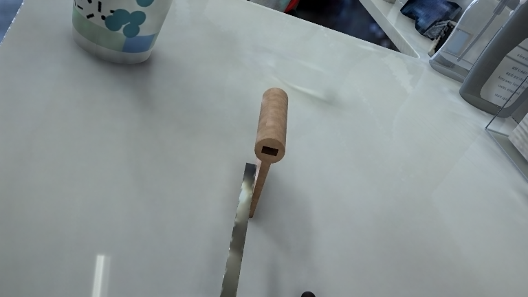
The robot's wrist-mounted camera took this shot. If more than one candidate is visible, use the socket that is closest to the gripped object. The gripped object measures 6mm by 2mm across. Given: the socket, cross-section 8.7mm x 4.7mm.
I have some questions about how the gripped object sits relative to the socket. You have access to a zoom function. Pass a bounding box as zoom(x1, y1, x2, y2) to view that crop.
zoom(220, 120, 320, 220)
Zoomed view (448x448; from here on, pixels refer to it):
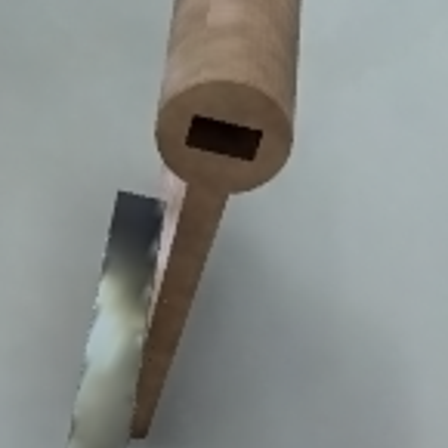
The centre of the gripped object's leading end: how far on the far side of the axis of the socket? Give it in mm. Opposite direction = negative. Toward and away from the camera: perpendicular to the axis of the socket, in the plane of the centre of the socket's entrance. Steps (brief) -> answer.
Leading end at (140, 202), socket at (223, 138)
Gap along the axis ≈ 8.9 mm
Pushed straight in, it lands at (147, 159)
Its miss has a component of 30.8 px to the far side
Scale that way ≈ 6.79 px/mm
Offset = 30.8 / 6.79 = 4.5 mm
Answer: +4.5
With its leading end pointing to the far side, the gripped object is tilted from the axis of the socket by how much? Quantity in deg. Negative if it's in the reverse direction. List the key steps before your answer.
If it were straight, the gripped object would be seen about 36° from end-on
It's seen about 34° from end-on
Its back end leans 36 - 34 = 2° to the near side, so its leading end points to the far side
Answer: +2
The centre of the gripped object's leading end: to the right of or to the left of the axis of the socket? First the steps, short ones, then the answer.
Leading end at (140, 202), socket at (223, 138)
Gap along the axis ≈ 8.9 mm
Pushed straight in, it lands at (147, 159)
Its miss has a component of 73.1 px left
Scale that way ≈ 8.24 px/mm
Offset = 73.1 / 8.24 = 8.9 mm
Answer: left
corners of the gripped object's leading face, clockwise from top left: (117, 189), (167, 200), (163, 214), (114, 203)
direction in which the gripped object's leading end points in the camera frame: [0.08, -0.52, 0.85]
